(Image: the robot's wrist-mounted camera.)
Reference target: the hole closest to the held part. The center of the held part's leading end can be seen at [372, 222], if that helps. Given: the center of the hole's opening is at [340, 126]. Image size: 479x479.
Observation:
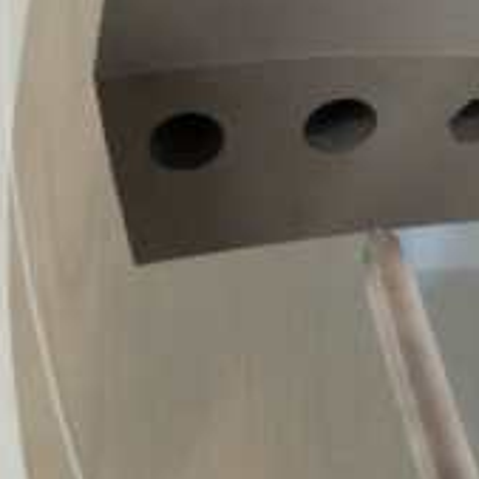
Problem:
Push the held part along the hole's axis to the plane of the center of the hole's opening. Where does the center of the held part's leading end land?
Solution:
[340, 117]
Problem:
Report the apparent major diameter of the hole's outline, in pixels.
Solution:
76 px
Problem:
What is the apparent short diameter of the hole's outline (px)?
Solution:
52 px
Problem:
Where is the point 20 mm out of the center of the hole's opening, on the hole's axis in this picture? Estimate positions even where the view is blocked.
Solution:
[378, 255]
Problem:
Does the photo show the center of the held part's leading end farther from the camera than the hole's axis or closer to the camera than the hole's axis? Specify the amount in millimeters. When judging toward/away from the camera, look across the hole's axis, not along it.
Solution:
Closer, 1.5 mm
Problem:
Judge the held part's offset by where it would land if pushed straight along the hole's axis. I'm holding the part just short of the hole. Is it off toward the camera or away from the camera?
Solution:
It's off toward the camera.
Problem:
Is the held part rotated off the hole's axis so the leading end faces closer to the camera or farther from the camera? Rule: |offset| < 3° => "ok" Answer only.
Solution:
ok
